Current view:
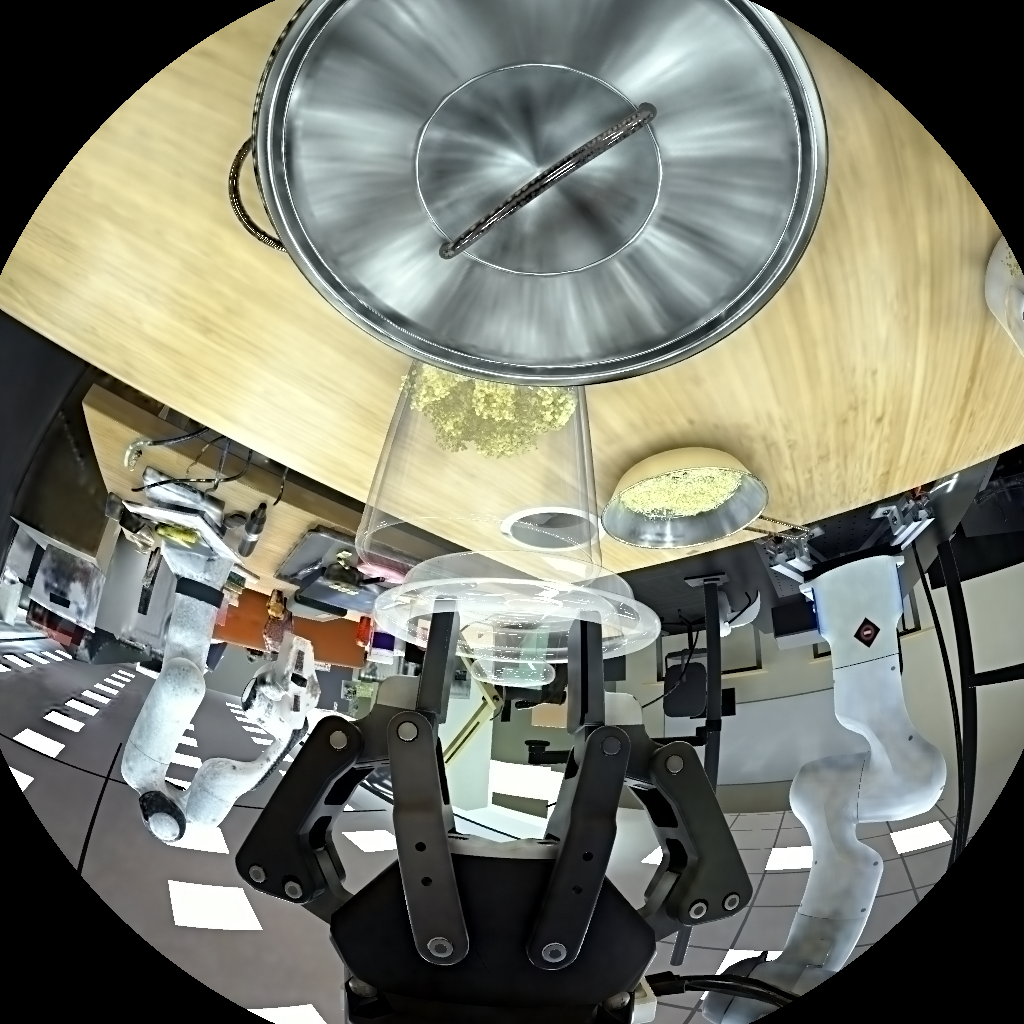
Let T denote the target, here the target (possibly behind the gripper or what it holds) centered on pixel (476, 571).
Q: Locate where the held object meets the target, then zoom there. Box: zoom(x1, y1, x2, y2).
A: zoom(140, 340, 700, 900)
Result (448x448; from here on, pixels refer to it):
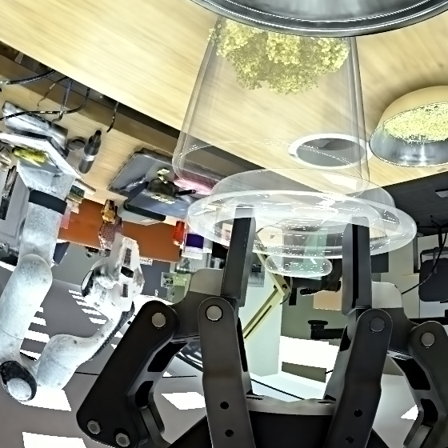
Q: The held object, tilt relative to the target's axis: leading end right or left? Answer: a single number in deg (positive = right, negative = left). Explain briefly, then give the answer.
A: Leading end at (302, 204)
20 mm back along its center line: (299, 251)
If it were straight, that would be at (299, 252)
The difference has a component of 0.7 px left
At about 2.53 px/mm, that's 0.7 / 2.53 = 0.3 mm
Its back end leans asin(0.3 / 20) = 1° that way, so its leading end points right
So: +1
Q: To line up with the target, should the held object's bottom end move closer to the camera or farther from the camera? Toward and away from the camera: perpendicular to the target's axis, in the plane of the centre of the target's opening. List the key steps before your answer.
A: Leading end at (302, 204), target at (269, 184)
Gap along the axis ≈ 9.0 mm
Pushed straight in, it lands at (303, 184)
Its miss has a component of 3.3 px closer to the camera
Scale that way ≈ 0.73 px/mm
Offset = 3.3 / 0.73 = 4.5 mm
So: farther
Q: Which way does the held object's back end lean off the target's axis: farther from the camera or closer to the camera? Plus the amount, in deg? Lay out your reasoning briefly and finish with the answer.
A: If it were straight, the held object would be seen about 75° from end-on
It's seen about 72° from end-on
Its back end leans 75 - 72 = 3° closer to the camera, so its leading end points farther from the camera
So: closer, 3°
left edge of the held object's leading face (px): (213, 195)
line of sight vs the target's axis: 72°
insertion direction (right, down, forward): [0.06, -0.89, 0.46]
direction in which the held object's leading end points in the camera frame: [0.07, -0.86, 0.51]
